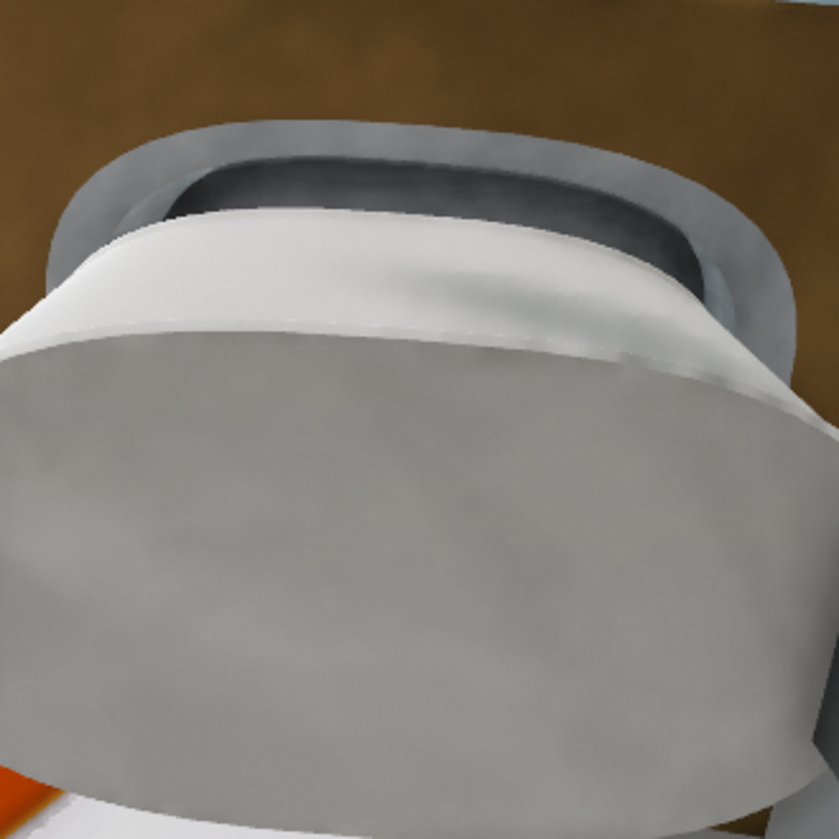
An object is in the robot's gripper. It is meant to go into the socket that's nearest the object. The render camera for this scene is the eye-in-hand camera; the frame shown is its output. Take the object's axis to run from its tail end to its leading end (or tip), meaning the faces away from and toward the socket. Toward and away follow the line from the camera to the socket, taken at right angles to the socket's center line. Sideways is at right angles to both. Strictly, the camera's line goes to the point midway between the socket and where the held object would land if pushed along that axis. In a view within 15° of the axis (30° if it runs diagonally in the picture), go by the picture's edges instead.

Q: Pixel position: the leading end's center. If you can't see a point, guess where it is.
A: (384, 402)
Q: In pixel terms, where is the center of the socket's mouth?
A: (402, 358)
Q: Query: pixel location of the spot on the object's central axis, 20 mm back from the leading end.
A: (383, 478)
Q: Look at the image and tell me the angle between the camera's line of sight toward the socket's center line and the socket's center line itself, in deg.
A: 15.0 degrees
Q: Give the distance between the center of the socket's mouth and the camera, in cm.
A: 12.9 cm
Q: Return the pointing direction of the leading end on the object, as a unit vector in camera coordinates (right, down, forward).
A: [0.03, -0.39, 0.92]
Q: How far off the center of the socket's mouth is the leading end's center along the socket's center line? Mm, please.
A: 17.0 mm
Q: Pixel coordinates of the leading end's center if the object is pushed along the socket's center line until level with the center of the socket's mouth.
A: (400, 362)
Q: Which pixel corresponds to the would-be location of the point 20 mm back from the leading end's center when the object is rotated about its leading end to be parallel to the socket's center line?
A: (358, 466)
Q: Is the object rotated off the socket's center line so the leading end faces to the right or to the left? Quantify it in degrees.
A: left, 6.9 degrees
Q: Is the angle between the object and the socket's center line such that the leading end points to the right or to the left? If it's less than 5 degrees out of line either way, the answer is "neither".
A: left
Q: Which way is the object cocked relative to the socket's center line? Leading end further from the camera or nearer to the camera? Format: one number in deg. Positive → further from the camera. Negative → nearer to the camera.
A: -0.6
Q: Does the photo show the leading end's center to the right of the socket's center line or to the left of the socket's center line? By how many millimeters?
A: 0.0 mm
